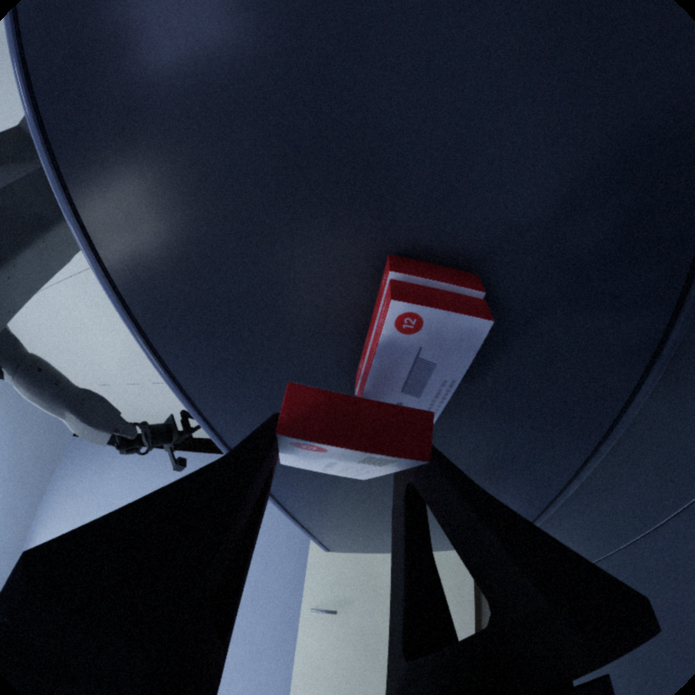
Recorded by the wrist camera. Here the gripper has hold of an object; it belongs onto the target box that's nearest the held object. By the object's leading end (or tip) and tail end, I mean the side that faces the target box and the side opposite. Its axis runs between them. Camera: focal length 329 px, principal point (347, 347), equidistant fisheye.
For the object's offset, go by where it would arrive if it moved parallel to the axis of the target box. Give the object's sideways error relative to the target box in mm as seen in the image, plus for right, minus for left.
-25.9 mm
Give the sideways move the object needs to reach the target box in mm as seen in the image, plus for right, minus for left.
+25.9 mm
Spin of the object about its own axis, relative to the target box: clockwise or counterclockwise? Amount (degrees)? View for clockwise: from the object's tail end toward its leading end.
4 deg clockwise
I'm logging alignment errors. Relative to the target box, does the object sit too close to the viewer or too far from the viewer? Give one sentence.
It sits too close to the viewer.
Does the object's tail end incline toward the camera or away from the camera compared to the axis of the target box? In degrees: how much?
18 deg away
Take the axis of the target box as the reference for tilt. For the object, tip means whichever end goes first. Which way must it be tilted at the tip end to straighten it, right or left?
left
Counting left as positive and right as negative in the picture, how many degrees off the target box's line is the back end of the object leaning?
6°
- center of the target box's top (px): (415, 380)
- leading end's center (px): (340, 427)
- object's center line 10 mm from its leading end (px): (335, 456)
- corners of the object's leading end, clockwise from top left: (287, 380), (435, 411), (368, 451), (286, 434)
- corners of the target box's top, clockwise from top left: (390, 298), (496, 321), (429, 432), (352, 421)
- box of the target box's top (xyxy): [352, 298, 496, 432]
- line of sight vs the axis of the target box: 49 deg
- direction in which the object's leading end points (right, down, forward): [0.16, -0.87, 0.46]
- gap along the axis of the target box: 2.42 cm
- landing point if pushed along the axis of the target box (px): (346, 372)
